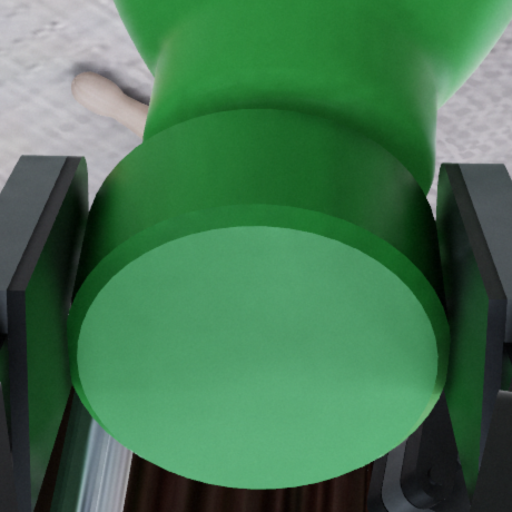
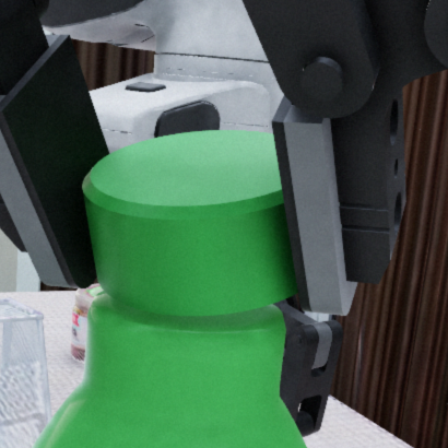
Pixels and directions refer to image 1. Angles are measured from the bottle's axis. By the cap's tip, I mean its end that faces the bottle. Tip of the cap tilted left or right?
Left
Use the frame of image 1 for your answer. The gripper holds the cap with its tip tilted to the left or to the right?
The tip is tilted to the left.
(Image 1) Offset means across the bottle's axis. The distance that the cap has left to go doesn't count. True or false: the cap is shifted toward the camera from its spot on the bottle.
False
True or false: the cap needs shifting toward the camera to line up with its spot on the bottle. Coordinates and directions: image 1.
True
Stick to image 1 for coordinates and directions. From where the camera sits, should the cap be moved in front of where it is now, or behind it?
in front
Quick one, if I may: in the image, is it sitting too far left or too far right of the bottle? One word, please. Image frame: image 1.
left
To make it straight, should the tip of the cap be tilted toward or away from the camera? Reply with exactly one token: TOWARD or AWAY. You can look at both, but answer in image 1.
TOWARD
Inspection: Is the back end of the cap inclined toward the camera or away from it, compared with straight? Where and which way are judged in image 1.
The back end is inclined 16° toward the camera.
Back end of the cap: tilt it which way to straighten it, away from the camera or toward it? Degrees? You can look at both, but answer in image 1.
Away from the camera, 16°
